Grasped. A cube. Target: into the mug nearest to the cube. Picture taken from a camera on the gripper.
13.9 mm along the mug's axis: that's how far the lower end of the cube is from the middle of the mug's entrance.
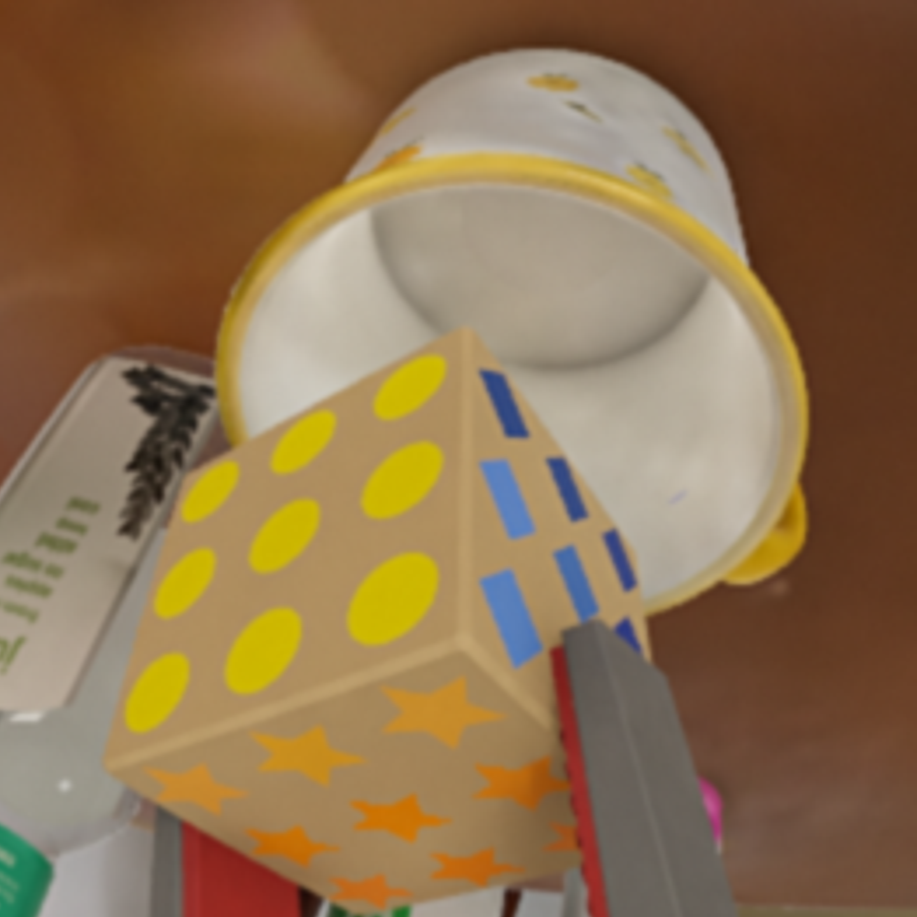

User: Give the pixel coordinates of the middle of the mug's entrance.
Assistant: (502, 440)
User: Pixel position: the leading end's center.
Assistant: (414, 513)
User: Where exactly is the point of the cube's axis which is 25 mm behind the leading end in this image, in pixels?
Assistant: (407, 632)
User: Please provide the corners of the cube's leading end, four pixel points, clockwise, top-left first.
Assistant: (181, 474), (468, 318), (636, 550), (377, 651)
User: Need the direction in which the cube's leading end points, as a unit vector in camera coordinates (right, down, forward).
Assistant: [0.02, -0.71, 0.70]
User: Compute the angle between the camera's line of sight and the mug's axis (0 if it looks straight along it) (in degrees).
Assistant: 40
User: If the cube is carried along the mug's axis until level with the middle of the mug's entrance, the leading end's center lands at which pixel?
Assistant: (429, 459)
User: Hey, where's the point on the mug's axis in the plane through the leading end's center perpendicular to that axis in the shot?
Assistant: (491, 495)
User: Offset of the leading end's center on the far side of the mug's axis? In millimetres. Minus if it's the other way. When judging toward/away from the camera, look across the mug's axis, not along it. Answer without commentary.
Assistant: 8
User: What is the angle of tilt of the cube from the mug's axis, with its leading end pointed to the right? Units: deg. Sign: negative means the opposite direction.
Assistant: -8
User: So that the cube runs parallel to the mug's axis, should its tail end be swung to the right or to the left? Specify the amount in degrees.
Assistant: 8 deg left
